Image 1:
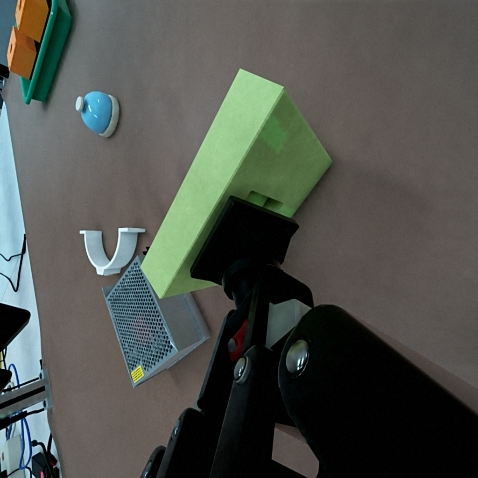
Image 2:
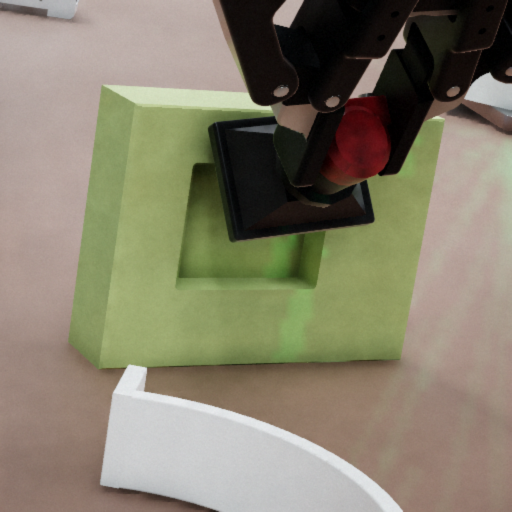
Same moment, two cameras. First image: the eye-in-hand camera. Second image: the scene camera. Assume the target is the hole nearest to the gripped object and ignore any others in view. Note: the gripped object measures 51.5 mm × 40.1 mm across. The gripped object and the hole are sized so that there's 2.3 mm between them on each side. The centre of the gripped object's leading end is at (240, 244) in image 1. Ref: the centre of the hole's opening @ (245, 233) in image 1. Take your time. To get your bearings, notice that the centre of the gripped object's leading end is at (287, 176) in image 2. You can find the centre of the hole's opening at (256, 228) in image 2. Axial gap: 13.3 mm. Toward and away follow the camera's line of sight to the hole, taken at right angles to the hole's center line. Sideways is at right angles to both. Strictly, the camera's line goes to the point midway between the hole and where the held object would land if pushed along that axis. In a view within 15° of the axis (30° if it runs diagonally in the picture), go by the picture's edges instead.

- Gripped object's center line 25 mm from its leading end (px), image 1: (252, 280)
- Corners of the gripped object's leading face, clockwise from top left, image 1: (229, 193), (295, 219), (248, 280), (189, 269)
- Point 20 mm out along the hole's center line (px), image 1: (266, 253)
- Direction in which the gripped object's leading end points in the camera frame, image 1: [-0.21, -0.63, 0.75]
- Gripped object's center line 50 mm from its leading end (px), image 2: (350, 137)
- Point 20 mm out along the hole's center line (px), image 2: (284, 245)
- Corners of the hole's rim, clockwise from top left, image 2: (193, 162), (336, 167), (315, 289), (174, 290)
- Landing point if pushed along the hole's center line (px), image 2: (268, 166)
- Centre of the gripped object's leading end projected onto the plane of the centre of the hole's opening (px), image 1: (226, 230)

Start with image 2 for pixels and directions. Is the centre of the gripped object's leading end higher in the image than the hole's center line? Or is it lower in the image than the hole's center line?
Higher

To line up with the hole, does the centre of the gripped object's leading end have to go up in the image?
No

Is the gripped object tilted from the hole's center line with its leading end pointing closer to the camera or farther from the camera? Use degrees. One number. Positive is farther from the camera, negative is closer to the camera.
20

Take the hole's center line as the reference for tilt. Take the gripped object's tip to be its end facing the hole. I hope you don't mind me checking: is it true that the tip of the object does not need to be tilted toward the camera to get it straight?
No

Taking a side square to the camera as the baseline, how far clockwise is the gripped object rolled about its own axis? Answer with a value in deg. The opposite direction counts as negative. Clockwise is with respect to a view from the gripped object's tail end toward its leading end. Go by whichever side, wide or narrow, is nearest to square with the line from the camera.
23

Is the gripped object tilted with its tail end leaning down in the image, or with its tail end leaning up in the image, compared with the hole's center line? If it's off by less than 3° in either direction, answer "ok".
Up

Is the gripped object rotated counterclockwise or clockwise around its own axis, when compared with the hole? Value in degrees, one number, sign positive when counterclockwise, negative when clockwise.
8

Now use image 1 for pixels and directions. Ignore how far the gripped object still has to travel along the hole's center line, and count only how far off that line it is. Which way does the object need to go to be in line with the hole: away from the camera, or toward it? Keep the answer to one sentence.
It needs to go away from the camera.
